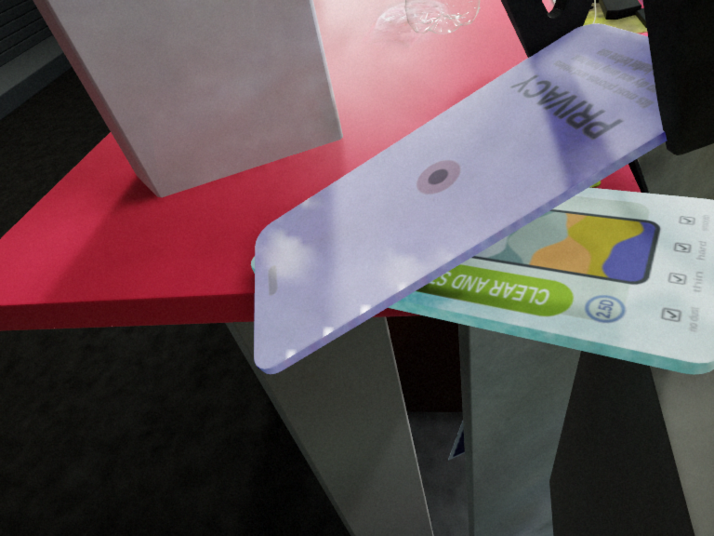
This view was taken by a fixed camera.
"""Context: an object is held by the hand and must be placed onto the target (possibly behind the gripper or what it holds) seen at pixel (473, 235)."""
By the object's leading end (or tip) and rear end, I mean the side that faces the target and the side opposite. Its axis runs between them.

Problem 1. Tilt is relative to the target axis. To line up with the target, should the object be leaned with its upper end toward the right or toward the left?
Its upper end should be leaned toward the right.

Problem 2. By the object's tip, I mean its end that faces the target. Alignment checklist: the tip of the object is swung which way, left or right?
right

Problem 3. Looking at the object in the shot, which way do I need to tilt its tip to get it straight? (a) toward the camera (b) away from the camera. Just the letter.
a

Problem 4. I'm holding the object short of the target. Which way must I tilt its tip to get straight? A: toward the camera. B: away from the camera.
A

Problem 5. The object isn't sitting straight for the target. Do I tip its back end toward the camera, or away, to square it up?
Away

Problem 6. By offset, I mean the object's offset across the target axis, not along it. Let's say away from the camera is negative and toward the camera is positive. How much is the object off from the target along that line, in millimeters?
+6.7 mm

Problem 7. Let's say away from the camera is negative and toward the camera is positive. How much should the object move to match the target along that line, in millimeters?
-6.7 mm

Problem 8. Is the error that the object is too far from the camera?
No

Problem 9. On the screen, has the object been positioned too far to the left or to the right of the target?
It has been positioned too far to the left.

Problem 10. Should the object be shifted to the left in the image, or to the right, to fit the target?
It should be shifted to the right.
